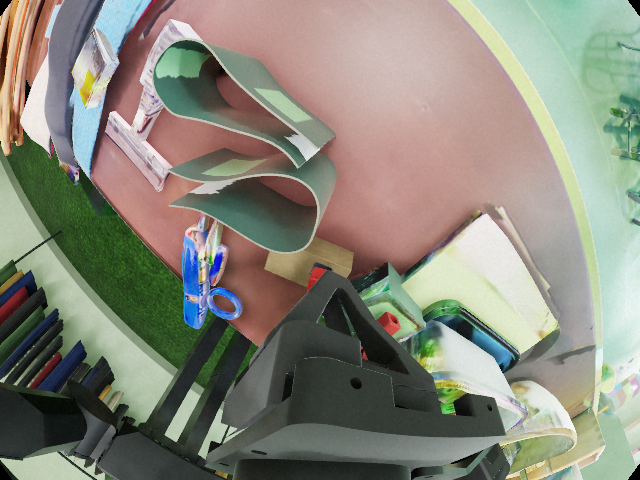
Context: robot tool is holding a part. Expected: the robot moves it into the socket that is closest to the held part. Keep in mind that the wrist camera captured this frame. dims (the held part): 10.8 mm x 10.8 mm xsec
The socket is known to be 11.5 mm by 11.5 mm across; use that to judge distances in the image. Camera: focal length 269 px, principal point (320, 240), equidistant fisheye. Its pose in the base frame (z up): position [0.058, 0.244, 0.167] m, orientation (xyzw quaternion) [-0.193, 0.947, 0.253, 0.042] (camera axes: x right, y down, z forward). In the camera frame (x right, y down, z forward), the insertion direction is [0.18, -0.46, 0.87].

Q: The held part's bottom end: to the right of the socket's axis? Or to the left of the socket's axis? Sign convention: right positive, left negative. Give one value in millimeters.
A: 0.4

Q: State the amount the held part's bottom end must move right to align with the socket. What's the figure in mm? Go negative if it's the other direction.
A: -0.4

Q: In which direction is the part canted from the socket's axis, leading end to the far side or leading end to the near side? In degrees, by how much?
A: 1° to the far side

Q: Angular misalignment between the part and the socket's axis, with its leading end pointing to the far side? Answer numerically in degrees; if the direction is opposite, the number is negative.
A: 1

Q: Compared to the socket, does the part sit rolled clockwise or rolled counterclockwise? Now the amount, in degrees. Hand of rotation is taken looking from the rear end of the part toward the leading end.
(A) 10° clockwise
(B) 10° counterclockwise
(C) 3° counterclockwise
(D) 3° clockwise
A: B

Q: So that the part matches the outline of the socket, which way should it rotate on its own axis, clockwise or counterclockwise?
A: clockwise

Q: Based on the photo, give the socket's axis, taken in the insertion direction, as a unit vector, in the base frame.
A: [0.00, 0.00, -1.00]

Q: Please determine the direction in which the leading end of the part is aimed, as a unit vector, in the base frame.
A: [0.00, 0.01, -1.00]

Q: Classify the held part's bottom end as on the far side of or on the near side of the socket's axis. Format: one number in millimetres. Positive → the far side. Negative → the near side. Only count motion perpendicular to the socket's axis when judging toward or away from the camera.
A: -3.9

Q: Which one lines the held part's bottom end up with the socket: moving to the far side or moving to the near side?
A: far side
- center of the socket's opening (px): (321, 272)
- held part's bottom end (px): (321, 275)
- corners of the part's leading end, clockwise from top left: (313, 265), (332, 270), (328, 285), (310, 280)
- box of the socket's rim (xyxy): [309, 261, 333, 283]
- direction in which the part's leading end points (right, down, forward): [0.17, -0.45, 0.88]
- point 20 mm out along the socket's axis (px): (314, 293)
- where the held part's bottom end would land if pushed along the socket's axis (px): (323, 267)
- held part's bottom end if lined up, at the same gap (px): (318, 280)
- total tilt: 1°
